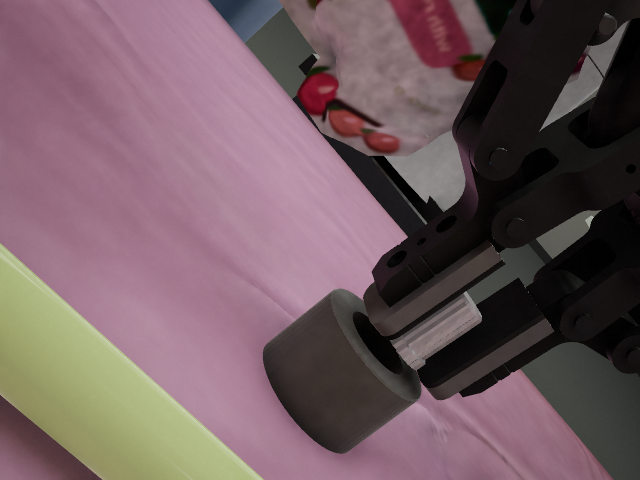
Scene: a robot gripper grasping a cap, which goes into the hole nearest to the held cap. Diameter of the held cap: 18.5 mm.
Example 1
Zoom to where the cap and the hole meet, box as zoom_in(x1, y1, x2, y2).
zoom_in(320, 250, 490, 420)
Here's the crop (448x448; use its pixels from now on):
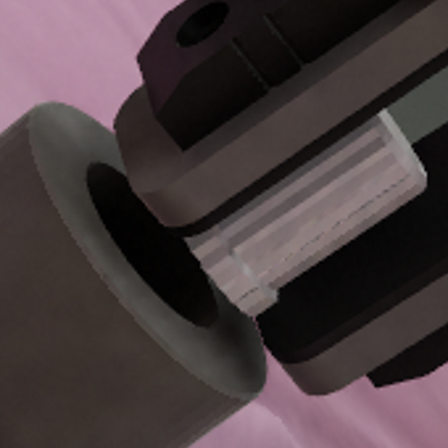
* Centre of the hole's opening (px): (152, 244)
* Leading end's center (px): (203, 243)
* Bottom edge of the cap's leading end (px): (254, 317)
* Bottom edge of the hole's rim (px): (215, 326)
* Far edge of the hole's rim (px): (175, 227)
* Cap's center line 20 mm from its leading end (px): (360, 136)
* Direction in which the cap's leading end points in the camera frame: [-0.80, 0.57, 0.16]

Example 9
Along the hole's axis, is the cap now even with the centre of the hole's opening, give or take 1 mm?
No
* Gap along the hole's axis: 5 mm
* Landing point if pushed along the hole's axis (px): (169, 269)

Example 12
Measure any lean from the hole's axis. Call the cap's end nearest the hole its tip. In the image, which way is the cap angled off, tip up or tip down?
Tip up

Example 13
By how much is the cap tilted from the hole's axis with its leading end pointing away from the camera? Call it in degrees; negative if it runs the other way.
-6

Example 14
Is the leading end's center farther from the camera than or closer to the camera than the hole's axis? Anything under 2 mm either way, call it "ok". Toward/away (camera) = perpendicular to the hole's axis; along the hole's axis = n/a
ok
